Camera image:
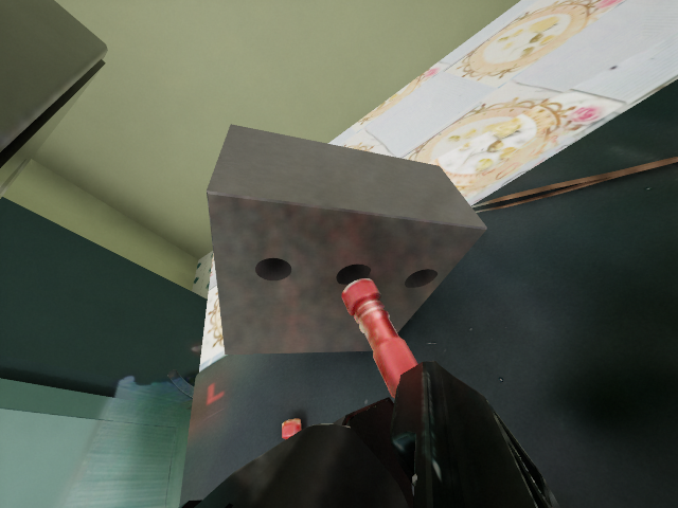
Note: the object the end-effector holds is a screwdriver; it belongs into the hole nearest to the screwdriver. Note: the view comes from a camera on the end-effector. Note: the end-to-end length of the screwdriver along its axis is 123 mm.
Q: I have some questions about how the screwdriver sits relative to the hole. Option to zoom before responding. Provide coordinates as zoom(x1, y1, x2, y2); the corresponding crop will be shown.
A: zoom(290, 220, 470, 400)
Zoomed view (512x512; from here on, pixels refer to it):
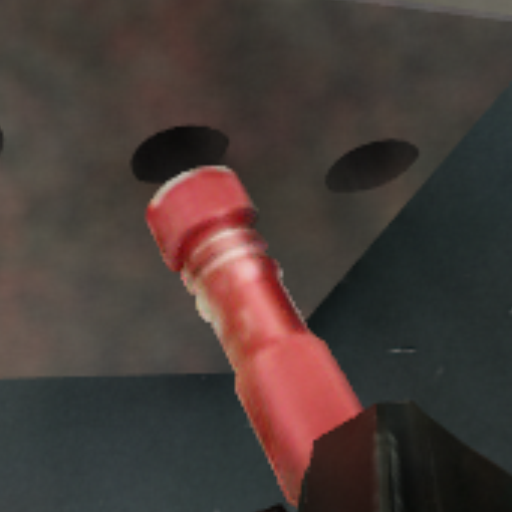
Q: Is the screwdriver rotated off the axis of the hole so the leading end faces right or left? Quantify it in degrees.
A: Left, 13°
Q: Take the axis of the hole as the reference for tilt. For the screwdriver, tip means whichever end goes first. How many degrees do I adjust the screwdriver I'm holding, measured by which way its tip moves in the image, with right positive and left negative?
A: 13°
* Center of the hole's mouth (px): (178, 155)
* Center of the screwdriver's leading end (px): (187, 191)
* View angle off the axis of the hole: 53°
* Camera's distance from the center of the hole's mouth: 12.3 cm
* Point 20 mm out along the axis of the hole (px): (201, 262)
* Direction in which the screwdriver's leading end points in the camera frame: [-0.36, -0.67, 0.65]
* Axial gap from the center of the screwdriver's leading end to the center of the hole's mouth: 7.5 mm
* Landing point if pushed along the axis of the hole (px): (178, 154)
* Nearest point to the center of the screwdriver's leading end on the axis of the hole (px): (186, 192)
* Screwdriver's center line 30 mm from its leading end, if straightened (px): (227, 380)
